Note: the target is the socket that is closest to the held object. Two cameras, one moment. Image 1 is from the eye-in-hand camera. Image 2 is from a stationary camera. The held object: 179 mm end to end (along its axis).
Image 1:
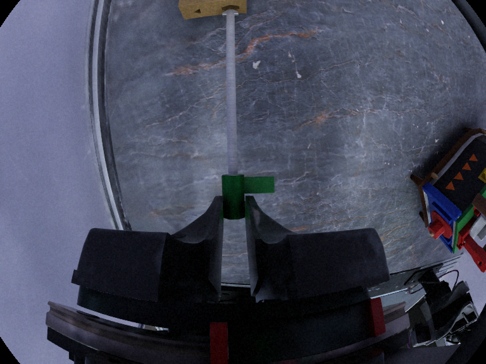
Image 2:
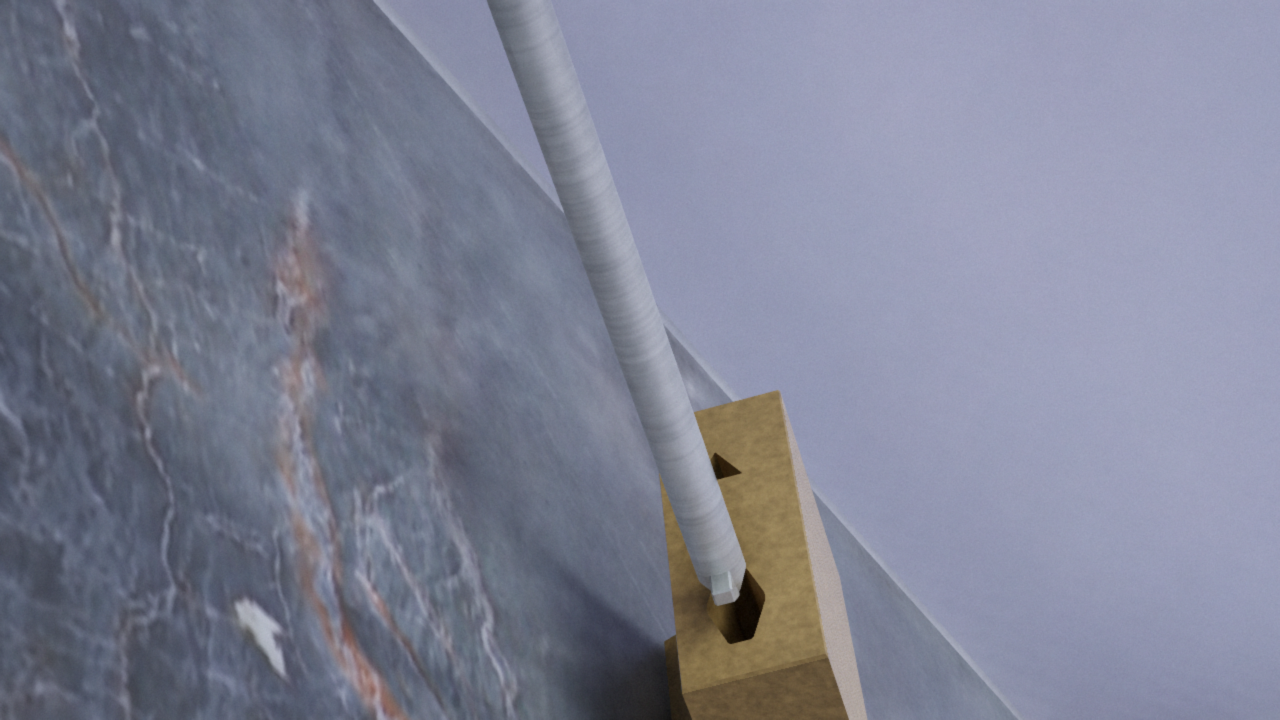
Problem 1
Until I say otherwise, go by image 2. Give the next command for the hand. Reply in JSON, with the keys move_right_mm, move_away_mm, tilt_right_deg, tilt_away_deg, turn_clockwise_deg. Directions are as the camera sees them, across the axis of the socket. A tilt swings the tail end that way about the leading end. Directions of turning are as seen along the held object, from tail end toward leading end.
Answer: {"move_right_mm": 0.3, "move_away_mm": -0.2, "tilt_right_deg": 0, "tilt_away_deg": -1, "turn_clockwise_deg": 0}
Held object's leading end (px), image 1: [230, 10]
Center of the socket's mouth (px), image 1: [230, 7]
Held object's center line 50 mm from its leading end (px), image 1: [230, 53]
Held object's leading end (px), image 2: [728, 590]
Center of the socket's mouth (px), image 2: [735, 602]
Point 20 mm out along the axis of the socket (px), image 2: [698, 501]
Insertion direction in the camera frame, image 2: [0.28, 0.76, 0.59]
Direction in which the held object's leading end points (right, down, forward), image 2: [0.27, 0.76, 0.58]
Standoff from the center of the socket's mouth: 3 mm
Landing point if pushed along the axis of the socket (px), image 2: [733, 602]
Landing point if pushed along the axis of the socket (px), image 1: [230, 8]
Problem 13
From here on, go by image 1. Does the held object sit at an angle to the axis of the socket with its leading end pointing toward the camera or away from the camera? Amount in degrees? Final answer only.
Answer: 0°
